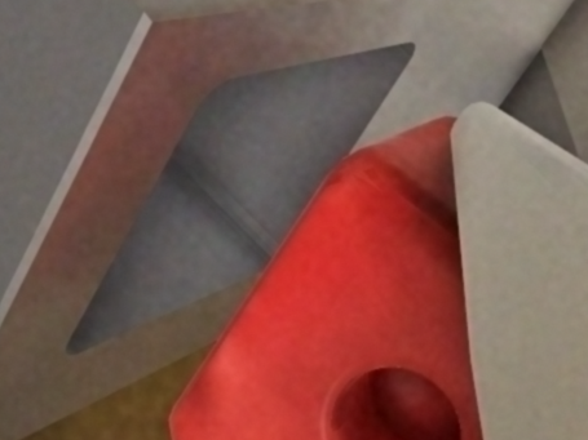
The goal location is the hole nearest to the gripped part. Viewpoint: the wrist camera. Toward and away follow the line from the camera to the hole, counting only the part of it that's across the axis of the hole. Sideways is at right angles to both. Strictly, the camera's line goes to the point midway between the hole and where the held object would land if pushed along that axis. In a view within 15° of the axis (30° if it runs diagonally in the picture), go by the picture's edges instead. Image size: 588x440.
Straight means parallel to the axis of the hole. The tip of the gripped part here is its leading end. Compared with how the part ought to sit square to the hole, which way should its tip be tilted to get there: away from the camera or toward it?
Away from the camera
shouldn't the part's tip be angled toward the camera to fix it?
no
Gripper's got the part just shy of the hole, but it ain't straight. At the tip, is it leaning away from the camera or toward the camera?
Toward
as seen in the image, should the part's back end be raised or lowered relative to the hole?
it should be lowered.
